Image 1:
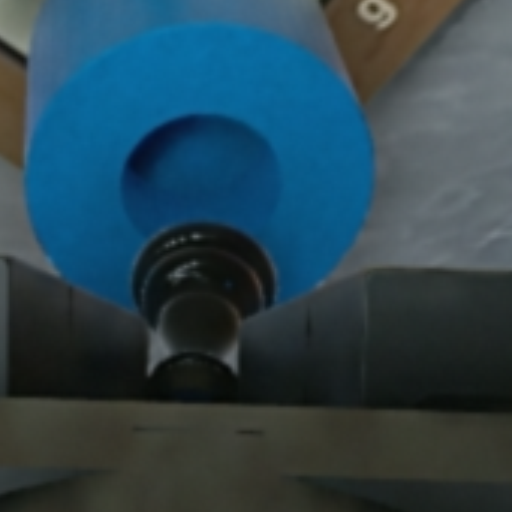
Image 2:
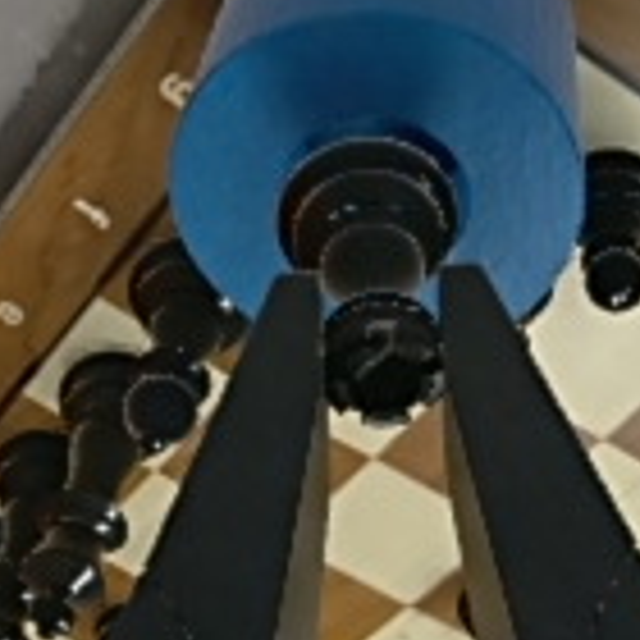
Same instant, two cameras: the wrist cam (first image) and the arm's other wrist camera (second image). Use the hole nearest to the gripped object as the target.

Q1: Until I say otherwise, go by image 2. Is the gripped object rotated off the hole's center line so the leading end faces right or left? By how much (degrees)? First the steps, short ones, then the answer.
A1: Leading end at (366, 212)
20 mm back along its center line: (378, 326)
If it were straight, that would be at (346, 334)
The difference has a component of 30.0 px right
At about 11.08 px/mm, that's 30.0 / 11.08 = 2.7 mm
Its tail end leans asin(2.7 / 20) = 8° that way, so its leading end points left
Final answer: Left, 8 degrees
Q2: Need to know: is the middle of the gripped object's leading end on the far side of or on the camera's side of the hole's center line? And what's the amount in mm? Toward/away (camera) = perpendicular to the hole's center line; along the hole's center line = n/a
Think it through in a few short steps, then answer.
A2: Image 2: leading end at (366, 212), hole at (374, 199)
Image 1: leading end at (204, 277), hole at (201, 186)
Let g be the gap along the axis, d the offset away from image 2's camera, and s the offset to the right in image 2
s ≈ -0.6 mm
In image 2 it looks 1.4 mm out along the axis: 0.56 g + 0.83 d = 1.4
In image 1 it looks 11.5 mm out along the axis: 0.5 g - 0.82 d - 0.29 s = 11.5
Solving: g = 12.1 mm, d = -6.5 mm
Final answer: Camera's side, 6.5 mm
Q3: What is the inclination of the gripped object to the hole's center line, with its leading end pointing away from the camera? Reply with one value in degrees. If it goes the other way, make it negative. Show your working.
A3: Leading end at (366, 212)
20 mm back along its center line: (378, 326)
If it were straight, that would be at (346, 334)
The difference has a component of 11.0 px towards the camera
At about 8.53 px/mm, that's 11.0 / 8.53 = 1.3 mm
Its tail end leans asin(1.3 / 20) = 4° that way, so its leading end points away from the camera
Final answer: 4
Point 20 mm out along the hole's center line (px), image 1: (215, 267)
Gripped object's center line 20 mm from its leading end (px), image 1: (194, 377)
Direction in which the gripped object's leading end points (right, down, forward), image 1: [0.07, -0.49, 0.87]
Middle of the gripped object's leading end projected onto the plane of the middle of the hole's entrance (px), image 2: (376, 149)
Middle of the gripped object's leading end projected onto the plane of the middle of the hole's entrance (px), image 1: (196, 228)
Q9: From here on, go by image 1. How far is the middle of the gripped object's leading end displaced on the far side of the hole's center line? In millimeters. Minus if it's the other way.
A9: 6.3
